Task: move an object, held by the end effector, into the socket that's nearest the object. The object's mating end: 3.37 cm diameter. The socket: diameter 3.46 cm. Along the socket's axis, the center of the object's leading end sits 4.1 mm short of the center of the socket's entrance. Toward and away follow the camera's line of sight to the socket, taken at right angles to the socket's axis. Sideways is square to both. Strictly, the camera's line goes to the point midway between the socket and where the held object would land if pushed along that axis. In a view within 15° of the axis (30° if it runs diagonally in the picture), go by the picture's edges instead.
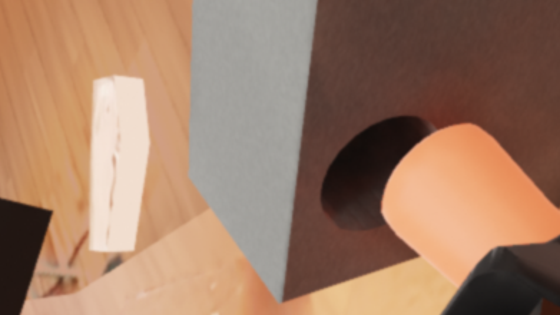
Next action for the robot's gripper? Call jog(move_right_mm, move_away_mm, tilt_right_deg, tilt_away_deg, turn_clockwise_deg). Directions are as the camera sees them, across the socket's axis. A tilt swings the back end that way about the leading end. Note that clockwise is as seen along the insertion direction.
jog(-8.9, -5.3, 0, -12, 0)
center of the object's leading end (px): (428, 169)
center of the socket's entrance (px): (384, 175)
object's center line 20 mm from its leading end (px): (480, 220)
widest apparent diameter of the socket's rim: 142 px
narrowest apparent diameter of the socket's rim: 91 px
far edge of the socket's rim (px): (414, 204)
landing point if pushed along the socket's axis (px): (419, 160)
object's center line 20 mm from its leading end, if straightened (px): (475, 215)
